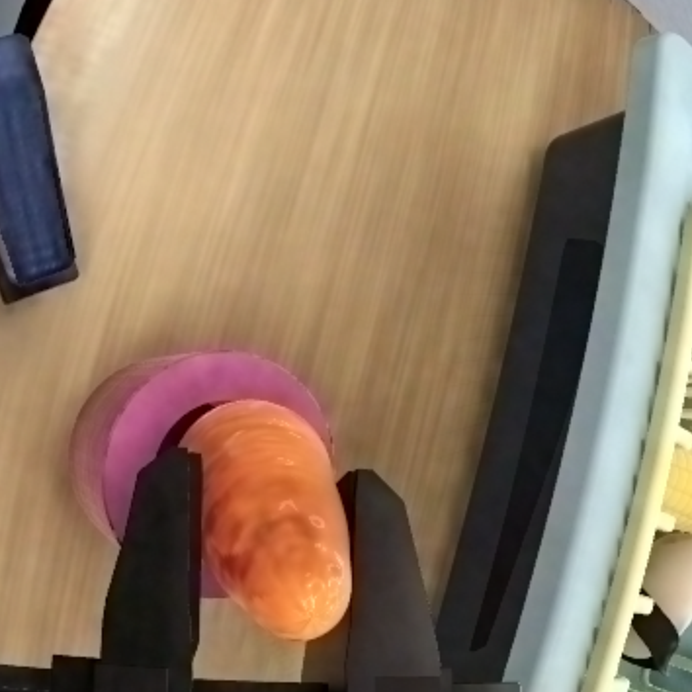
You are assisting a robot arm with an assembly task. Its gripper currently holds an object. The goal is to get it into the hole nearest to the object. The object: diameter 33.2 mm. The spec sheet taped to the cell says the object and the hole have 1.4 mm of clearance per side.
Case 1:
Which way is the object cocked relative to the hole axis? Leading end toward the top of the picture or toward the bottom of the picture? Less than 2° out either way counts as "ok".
Up
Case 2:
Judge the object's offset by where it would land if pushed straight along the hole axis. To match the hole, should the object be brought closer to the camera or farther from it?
Farther
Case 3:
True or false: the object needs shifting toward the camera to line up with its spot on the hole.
False
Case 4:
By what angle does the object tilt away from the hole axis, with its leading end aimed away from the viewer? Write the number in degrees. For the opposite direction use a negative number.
+8.1
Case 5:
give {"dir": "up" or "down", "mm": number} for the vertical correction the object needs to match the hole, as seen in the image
{"dir": "down", "mm": 2.7}
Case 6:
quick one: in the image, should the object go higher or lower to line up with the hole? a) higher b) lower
b
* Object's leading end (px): (245, 470)
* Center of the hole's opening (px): (226, 476)
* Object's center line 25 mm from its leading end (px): (267, 519)
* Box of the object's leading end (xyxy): [172, 398, 318, 537]
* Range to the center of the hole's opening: 16.9 cm
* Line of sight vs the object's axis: 22.5°
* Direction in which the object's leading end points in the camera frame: [-0.24, -0.37, 0.90]
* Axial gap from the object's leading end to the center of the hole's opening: 17.1 mm
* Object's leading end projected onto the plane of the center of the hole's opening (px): (218, 462)
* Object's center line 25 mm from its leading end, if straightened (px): (298, 485)
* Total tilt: 18.9°
